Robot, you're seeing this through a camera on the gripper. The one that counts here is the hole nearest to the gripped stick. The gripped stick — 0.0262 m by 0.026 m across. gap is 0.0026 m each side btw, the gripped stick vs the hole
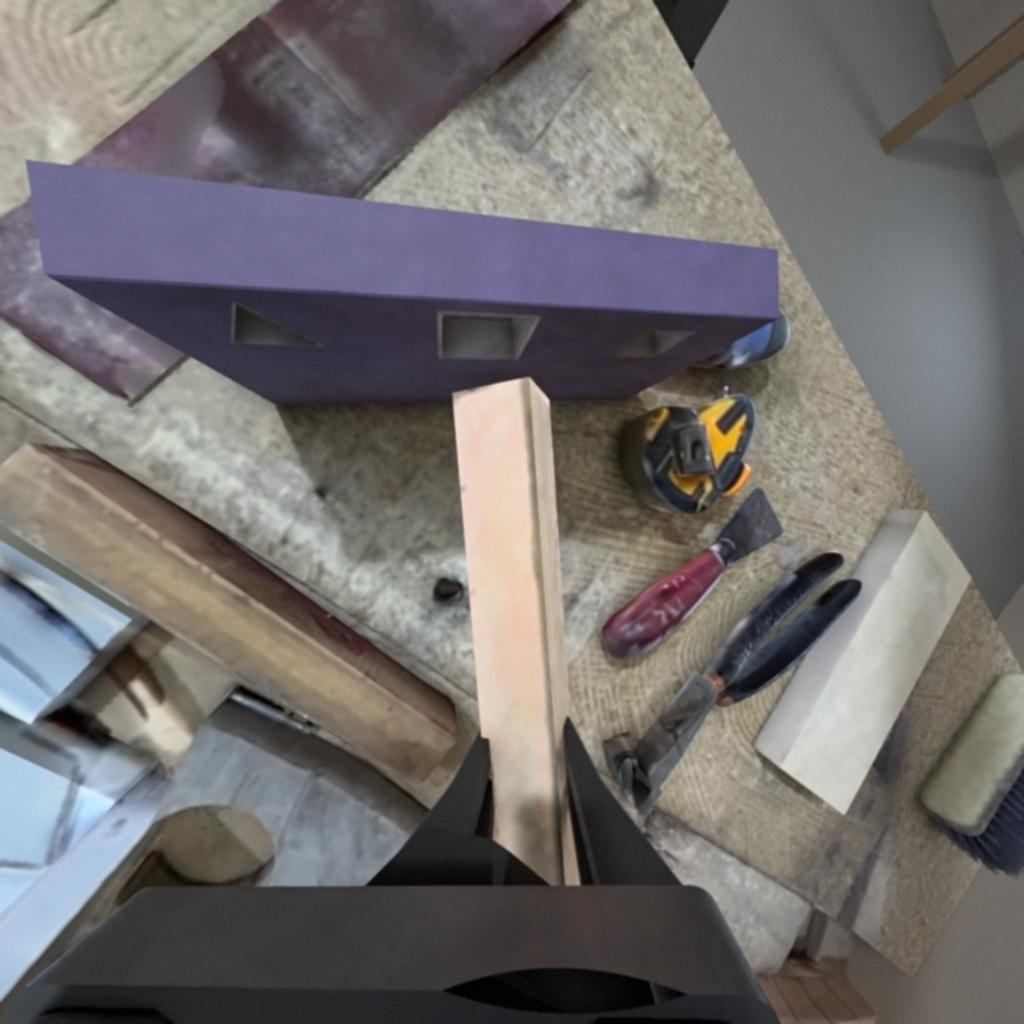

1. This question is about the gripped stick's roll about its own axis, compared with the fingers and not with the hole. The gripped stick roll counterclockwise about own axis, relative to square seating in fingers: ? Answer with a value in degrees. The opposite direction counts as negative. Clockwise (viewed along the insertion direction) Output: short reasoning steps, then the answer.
Across its leading end, its midline runs from [471, 403] to [540, 389]
Square in the fingers, that would run from [467, 400] to [541, 393]
So it's rolled about 17° counterclockwise
=> 17

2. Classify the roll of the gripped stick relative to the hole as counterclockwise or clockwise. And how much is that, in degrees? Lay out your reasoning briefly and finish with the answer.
Across its leading end, its midline runs from [471, 403] to [540, 389]
Matched to the hole, that would run from [466, 396] to [539, 396]
So it's rolled about 32° counterclockwise
=> Counterclockwise, 32 degrees

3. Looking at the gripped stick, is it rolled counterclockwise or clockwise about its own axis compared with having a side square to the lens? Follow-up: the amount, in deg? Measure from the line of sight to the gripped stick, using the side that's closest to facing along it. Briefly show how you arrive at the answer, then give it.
Across its leading end, its midline runs from [471, 403] to [540, 389]
Square to the camera, that would run from [467, 399] to [541, 393]
So it's rolled about 20° counterclockwise
=> Counterclockwise, 20 degrees

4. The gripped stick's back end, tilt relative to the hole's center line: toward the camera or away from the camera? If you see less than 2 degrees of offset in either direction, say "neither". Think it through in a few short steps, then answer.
If it were straight, the gripped stick would be seen about 73° from end-on
It's seen about 73° from end-on
Its back end leans 73 - 73 = 0°
=> neither

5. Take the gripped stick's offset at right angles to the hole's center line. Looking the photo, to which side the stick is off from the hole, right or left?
Right

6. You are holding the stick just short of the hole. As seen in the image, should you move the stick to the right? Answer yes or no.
No

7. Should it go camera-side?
No.
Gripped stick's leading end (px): [504, 396]
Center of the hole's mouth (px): [484, 339]
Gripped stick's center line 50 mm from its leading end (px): [514, 538]
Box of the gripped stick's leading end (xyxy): [452, 377, 549, 411]
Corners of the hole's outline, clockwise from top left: [442, 313], [536, 318], [514, 358], [441, 357]
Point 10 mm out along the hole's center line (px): [486, 367]
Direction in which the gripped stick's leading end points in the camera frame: [-0.08, -1.00, -0.06]
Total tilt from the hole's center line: 0 degrees
